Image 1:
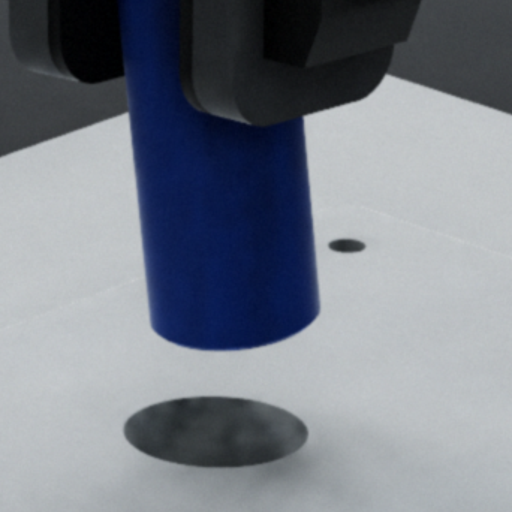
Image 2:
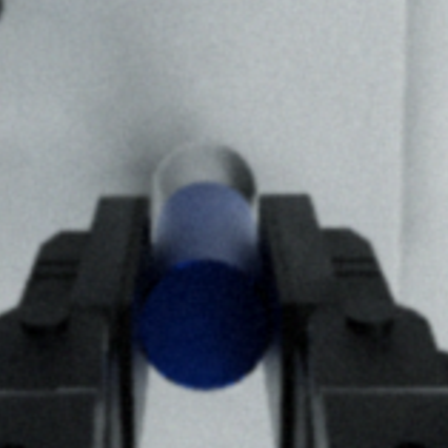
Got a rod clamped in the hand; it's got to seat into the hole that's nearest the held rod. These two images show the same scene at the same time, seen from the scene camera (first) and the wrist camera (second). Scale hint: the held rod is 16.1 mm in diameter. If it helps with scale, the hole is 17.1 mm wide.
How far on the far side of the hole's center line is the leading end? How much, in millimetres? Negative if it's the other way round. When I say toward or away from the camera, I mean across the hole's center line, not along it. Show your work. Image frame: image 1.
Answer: Image 1: leading end at (235, 318), hole at (215, 430)
Image 2: leading end at (206, 229), hole at (204, 190)
Let g be the gap along the axis, d the offset away from image 1's camera, and s the offset to the right in image 1
s ≈ 1.6 mm
In image 1 it looks 10.6 mm out along the axis: 0.92 g + 0.38 d = 10.6
In image 2 it looks 1.8 mm across the axis (right is positive): 0.83 d - 0.56 s = 1.8
Solving: g = 10.2 mm, d = 3.2 mm
Answer: +3.2

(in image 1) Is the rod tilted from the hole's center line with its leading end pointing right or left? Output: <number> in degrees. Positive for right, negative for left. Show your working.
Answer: Leading end at (235, 318)
20 mm back along its center line: (216, 121)
If it were straight, that would be at (240, 118)
The difference has a component of 23.6 px left
At about 10.76 px/mm, that's 23.6 / 10.76 = 2.2 mm
Its tail end leans asin(2.2 / 20) = 6° that way, so its leading end points right
Answer: +6

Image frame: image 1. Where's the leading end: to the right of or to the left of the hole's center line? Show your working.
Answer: Leading end at (235, 318), hole at (215, 430)
Gap along the axis ≈ 10.1 mm
Pushed straight in, it lands at (233, 417)
Its miss has a component of 17.2 px right
Scale that way ≈ 10.6 px/mm
Offset = 17.2 / 10.6 = 1.6 mm
Answer: Right
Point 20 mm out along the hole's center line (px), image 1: (220, 232)
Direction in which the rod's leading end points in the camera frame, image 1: [0.09, 0.91, 0.42]
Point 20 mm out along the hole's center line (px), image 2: (195, 228)
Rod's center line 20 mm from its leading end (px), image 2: (205, 262)
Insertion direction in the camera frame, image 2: [0.09, -0.21, 0.97]
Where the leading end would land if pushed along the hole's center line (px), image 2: (210, 210)

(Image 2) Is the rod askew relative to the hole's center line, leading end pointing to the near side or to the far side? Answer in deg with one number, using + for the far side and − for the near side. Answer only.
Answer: +6
